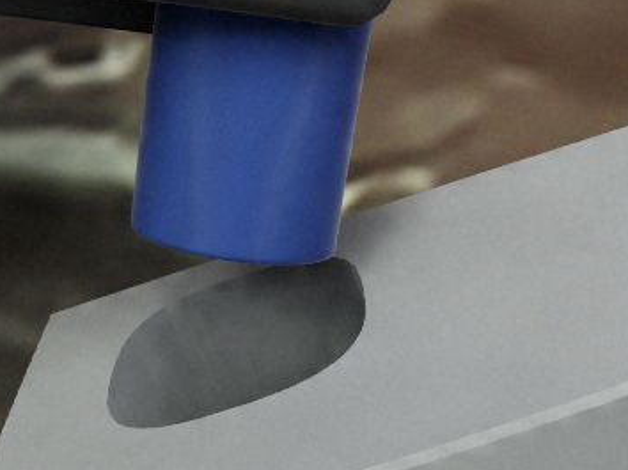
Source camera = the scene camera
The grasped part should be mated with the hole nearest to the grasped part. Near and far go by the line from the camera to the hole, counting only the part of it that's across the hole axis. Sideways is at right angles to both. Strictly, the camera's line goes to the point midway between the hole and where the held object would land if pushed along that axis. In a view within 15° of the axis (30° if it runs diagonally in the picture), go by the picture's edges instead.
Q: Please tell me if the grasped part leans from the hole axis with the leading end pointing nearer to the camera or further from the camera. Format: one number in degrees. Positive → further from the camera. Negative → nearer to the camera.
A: -6

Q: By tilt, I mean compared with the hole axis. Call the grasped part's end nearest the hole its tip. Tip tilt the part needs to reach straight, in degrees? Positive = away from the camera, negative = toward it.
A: +6°

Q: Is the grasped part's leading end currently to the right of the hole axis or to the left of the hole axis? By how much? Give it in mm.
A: Right, 3 mm

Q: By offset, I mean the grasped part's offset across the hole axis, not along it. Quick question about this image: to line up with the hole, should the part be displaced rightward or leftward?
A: It should be displaced leftward.

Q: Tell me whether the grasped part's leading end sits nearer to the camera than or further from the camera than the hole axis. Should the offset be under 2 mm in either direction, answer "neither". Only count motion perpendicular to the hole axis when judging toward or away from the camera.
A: neither

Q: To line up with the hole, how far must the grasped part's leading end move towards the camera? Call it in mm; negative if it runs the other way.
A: +1

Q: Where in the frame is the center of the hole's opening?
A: (234, 335)

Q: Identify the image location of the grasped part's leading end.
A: (232, 238)

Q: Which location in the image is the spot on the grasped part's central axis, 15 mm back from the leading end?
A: (261, 40)

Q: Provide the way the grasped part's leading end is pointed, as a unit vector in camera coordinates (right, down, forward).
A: [-0.18, 0.98, 0.12]

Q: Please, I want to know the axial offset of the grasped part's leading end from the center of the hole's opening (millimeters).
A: 7 mm

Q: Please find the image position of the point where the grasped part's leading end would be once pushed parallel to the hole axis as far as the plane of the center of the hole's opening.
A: (265, 317)

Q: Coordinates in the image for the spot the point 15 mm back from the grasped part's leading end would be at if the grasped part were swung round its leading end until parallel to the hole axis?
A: (162, 54)
